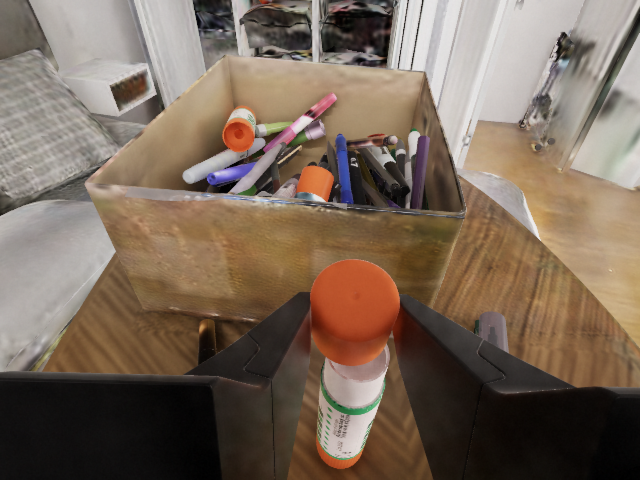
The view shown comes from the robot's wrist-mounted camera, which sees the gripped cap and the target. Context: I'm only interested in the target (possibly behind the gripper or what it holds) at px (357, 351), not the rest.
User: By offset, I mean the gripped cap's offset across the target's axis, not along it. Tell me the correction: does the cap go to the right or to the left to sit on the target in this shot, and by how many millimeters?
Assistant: To the right, 4 millimeters

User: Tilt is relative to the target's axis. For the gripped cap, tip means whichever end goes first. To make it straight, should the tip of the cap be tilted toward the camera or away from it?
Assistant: The tip should be tilted 12° toward the camera.
